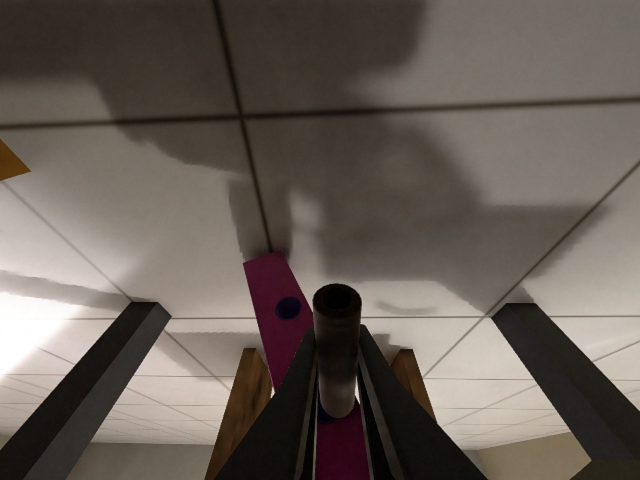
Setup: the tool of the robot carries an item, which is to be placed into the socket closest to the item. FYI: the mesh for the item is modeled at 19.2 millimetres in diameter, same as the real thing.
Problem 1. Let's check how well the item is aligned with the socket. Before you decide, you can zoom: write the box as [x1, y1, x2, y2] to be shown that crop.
[250, 290, 410, 450]
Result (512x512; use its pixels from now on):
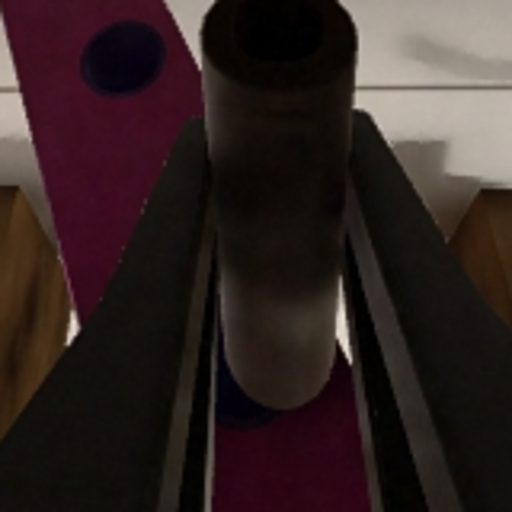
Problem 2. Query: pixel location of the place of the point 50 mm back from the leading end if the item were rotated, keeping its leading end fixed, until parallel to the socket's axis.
(283, 238)
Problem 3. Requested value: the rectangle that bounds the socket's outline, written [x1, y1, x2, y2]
[187, 283, 294, 419]
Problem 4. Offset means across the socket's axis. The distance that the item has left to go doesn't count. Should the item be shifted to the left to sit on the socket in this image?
Yes
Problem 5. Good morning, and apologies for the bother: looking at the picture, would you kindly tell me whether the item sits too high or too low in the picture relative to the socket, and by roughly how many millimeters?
Too low, by 1.2 mm
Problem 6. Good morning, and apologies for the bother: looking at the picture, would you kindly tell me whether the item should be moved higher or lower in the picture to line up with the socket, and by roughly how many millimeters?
Higher, by 1.2 mm
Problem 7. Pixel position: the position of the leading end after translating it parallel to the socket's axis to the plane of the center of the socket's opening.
(278, 354)
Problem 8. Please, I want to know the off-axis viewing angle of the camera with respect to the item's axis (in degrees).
23°
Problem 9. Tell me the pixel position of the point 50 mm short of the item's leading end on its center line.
(278, 159)
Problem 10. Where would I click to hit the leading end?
(279, 342)
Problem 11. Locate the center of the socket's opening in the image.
(241, 346)
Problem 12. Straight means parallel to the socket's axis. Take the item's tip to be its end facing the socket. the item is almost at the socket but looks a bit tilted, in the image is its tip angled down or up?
its tip is angled down.
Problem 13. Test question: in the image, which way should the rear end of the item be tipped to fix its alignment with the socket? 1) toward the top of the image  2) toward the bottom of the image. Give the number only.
2
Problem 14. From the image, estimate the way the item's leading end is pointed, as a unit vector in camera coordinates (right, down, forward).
[0.04, 0.89, 0.46]
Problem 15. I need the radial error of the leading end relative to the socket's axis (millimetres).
7.0 mm
